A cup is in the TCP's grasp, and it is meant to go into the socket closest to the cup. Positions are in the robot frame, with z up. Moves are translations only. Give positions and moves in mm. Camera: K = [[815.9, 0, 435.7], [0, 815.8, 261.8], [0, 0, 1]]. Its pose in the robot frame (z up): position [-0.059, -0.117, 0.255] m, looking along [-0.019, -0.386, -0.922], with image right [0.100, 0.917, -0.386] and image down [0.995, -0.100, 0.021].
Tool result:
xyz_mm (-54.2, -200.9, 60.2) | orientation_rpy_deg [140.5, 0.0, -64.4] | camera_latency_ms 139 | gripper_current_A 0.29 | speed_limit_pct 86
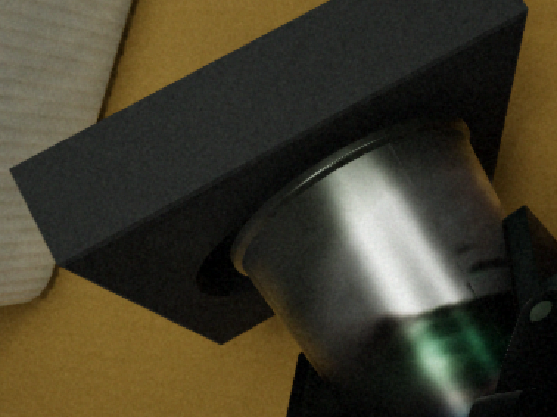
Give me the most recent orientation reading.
[140.5, 0.0, -64.4]
